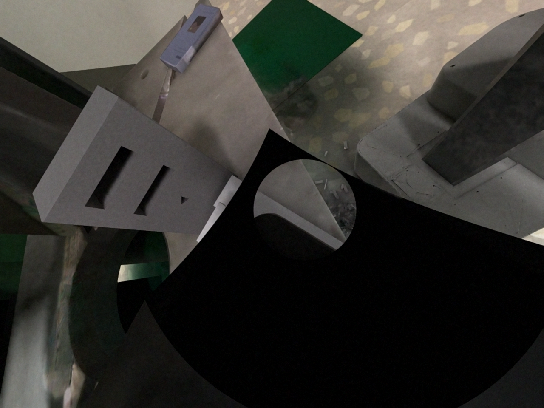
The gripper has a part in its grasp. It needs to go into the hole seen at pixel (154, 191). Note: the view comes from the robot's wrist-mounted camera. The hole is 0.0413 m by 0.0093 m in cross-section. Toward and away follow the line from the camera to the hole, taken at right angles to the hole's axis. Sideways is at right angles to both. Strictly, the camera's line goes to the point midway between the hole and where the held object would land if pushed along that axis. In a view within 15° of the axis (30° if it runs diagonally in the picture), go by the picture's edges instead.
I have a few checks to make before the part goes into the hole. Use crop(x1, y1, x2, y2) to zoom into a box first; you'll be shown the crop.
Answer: crop(90, 130, 250, 290)
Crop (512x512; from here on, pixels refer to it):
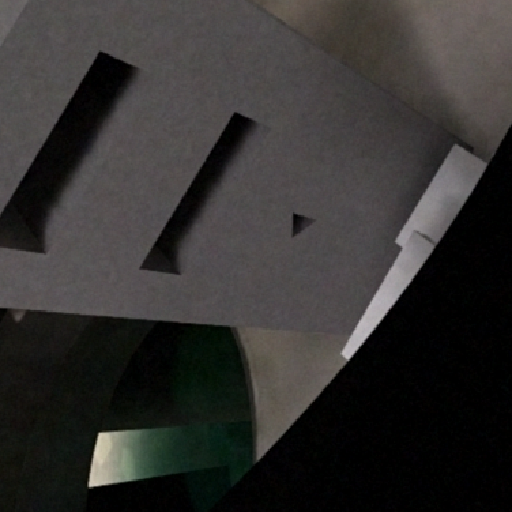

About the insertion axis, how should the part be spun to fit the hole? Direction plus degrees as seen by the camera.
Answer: CW 2.1°

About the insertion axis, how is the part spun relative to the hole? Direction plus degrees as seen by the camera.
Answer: CCW 2.1°

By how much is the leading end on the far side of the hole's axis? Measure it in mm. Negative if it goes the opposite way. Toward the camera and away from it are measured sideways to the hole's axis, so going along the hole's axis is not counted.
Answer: 27.0

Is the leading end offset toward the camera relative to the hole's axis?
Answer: no

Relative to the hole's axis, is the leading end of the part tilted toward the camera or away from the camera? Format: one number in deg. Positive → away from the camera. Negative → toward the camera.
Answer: -1.4

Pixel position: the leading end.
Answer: x=382, y=293

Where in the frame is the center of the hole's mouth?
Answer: x=207, y=196

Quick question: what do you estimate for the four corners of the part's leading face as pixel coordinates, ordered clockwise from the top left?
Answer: x=413, y=230, x=423, y=233, x=353, y=353, x=340, y=353

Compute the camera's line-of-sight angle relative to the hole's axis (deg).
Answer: 34.8°

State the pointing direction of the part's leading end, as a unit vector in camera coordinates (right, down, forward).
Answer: [-0.77, -0.49, 0.42]

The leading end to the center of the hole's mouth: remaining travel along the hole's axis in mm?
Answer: 34.1 mm

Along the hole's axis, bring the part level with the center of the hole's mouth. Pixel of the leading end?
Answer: x=309, y=229

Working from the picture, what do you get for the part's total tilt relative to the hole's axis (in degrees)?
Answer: 1.4°
